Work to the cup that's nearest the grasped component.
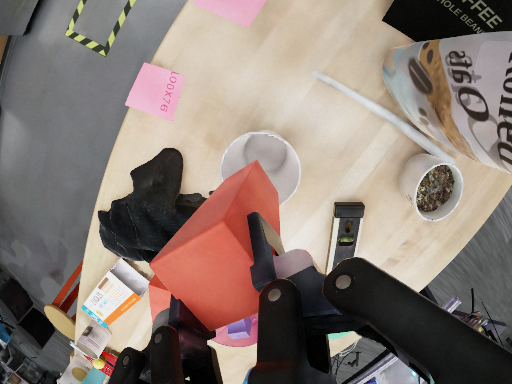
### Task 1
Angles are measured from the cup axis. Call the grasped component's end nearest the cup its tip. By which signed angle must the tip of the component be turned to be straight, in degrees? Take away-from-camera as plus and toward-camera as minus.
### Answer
-8°

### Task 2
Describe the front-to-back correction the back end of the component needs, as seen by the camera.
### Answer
Leaning away from the camera

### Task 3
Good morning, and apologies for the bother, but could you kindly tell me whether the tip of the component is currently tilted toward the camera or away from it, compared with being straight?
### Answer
Away

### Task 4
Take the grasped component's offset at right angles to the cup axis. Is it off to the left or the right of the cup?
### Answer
left

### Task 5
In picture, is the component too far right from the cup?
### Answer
No

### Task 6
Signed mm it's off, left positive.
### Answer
3.6 mm

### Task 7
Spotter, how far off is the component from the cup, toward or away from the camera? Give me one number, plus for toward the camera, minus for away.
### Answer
-9.2 mm

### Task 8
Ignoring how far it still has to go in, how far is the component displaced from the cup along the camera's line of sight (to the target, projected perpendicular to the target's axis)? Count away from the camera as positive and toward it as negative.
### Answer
+9.2 mm

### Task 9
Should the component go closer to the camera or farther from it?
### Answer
Closer
